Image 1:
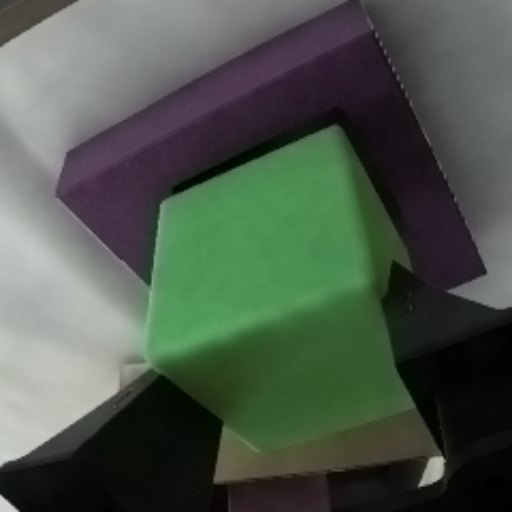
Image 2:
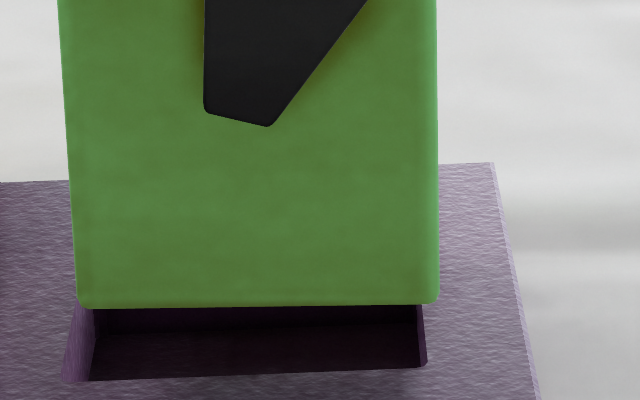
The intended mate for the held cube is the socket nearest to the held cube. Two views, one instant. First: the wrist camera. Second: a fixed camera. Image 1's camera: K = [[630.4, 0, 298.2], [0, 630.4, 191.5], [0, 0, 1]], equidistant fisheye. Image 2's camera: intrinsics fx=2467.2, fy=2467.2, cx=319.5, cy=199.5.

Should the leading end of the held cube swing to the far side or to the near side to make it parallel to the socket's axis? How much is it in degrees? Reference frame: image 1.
near side, 1°
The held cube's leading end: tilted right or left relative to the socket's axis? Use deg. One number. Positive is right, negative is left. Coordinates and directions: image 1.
1
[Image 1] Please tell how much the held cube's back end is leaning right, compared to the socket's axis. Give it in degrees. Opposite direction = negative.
-1
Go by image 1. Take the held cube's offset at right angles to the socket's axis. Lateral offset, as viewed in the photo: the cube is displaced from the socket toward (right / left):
Left
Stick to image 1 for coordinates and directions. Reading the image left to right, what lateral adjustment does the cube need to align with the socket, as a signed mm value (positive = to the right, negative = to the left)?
+2.9 mm
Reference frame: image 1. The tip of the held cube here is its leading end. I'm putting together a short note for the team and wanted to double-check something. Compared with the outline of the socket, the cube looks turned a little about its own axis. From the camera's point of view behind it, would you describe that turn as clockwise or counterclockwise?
Clockwise
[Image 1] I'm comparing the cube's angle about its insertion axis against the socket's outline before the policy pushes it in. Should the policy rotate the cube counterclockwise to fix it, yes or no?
Yes.
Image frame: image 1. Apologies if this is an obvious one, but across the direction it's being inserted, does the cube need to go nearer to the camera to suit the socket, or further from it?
further
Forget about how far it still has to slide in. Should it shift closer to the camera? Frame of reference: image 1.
No
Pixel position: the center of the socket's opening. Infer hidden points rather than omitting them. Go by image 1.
[296, 211]
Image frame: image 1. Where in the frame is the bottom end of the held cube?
[289, 226]
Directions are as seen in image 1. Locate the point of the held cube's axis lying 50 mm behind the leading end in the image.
[302, 355]
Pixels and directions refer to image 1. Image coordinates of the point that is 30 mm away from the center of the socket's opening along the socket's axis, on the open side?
[306, 278]
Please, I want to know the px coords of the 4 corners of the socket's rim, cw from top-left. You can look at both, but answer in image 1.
[168, 189], [340, 104], [412, 230], [262, 294]
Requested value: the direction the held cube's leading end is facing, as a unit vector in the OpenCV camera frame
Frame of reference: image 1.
[-0.08, -0.64, 0.76]
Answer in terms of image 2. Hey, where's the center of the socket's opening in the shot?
[247, 300]
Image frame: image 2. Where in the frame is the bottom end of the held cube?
[266, 244]
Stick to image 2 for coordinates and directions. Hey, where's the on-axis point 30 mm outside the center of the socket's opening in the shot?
[238, 140]
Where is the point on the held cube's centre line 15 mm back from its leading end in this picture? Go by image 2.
[263, 163]
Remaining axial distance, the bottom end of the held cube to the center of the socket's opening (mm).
9.9 mm
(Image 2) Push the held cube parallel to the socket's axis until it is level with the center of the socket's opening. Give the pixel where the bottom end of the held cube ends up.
[269, 295]
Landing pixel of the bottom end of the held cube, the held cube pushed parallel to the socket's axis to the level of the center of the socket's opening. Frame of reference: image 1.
[287, 205]
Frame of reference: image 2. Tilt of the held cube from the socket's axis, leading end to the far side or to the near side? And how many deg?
near side, 1°
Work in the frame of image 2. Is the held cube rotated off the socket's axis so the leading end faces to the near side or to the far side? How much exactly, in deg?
near side, 1°
